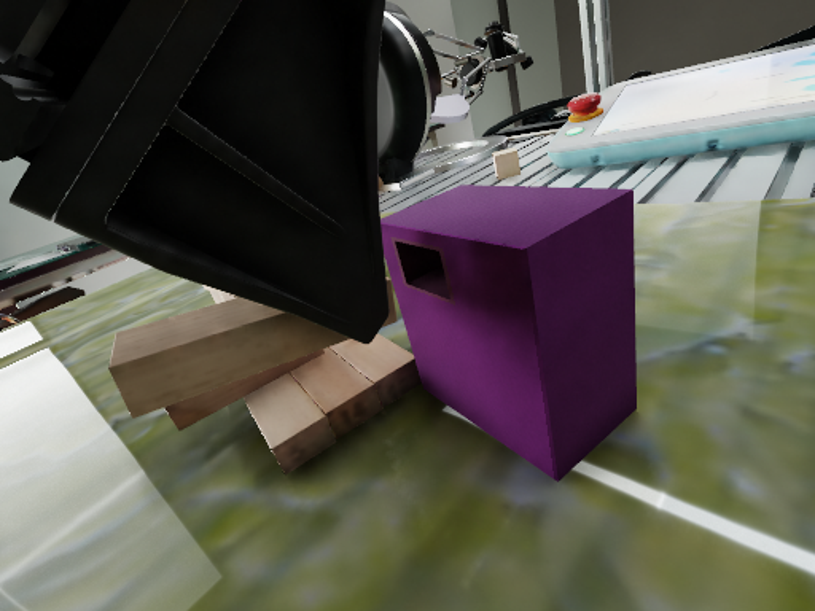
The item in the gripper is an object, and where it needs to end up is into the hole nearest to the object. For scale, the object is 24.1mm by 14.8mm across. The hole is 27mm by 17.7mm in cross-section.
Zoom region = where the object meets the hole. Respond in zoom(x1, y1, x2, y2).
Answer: zoom(80, 141, 550, 611)
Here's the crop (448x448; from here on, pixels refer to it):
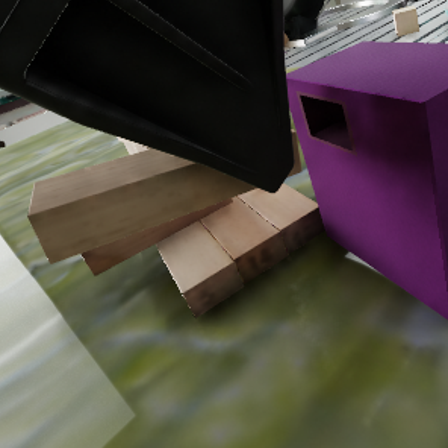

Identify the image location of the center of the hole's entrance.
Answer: [324, 121]

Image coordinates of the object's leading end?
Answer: [283, 142]

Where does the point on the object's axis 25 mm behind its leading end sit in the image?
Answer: [215, 164]

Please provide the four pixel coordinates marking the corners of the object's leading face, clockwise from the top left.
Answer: [266, 115], [296, 130], [302, 172], [272, 151]

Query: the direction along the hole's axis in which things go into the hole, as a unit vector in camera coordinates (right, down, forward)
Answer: [0.80, -0.43, 0.41]

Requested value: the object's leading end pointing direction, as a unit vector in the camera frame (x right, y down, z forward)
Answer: [0.86, -0.30, 0.41]

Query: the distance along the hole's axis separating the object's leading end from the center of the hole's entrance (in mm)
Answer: 18

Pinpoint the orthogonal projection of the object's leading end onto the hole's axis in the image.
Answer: [283, 142]

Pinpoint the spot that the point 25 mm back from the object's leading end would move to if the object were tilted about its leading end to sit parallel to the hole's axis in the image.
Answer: [219, 174]

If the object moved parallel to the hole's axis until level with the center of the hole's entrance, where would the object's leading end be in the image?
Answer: [324, 121]

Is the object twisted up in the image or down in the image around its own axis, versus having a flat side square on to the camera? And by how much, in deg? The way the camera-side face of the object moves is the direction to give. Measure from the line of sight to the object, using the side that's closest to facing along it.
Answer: 23 deg down

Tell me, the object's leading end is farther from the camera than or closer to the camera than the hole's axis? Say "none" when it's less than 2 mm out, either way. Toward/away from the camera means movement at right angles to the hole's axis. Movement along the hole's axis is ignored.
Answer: none

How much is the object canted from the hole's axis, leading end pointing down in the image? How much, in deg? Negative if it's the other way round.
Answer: 8

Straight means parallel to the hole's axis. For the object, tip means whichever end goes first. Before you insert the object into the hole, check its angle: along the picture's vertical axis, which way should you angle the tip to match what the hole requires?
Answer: Up

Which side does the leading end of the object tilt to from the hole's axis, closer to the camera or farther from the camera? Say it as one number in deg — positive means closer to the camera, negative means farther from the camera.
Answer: 1
